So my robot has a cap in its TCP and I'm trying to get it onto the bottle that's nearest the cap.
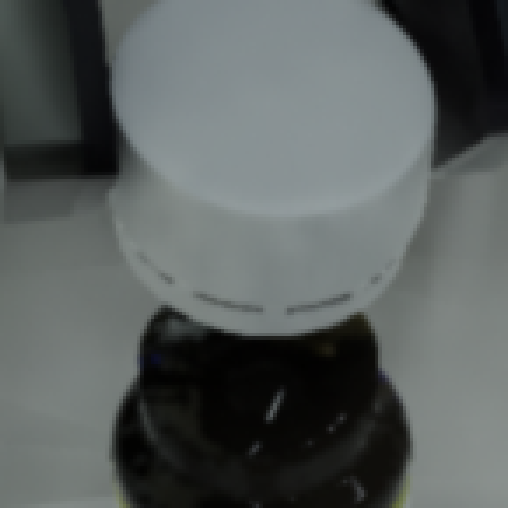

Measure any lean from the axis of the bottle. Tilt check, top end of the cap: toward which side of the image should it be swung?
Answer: Left
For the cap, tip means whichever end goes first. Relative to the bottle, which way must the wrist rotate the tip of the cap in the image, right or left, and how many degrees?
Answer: Right, 4 degrees
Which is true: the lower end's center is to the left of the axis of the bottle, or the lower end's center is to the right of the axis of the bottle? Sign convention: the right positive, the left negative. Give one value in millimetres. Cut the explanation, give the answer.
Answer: 0.5
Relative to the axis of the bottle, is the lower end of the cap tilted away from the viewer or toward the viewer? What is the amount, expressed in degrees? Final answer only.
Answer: Away, 9°
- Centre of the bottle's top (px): (259, 354)
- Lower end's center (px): (262, 218)
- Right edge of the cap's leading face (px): (407, 223)
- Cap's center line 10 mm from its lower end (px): (271, 123)
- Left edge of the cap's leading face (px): (113, 213)
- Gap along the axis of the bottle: 13.6 mm
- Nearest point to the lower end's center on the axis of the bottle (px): (255, 222)
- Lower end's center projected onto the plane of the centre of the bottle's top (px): (266, 350)
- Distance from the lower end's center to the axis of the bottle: 0.6 mm
